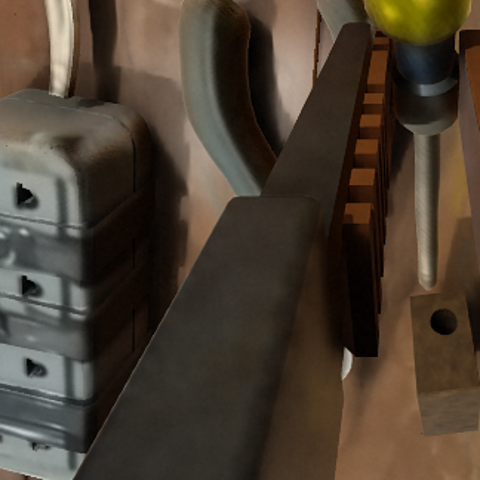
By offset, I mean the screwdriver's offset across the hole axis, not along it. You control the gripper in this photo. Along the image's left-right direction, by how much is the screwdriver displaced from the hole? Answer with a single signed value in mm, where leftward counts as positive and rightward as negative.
+3.3 mm
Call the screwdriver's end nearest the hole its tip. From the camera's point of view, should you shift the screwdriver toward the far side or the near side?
The near side
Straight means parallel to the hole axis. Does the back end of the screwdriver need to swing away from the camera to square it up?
Yes
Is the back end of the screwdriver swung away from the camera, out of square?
No
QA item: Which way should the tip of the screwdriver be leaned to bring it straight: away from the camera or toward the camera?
The tip should be leaned 3° toward the camera.
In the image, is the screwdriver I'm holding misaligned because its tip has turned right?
No
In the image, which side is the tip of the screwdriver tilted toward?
Left
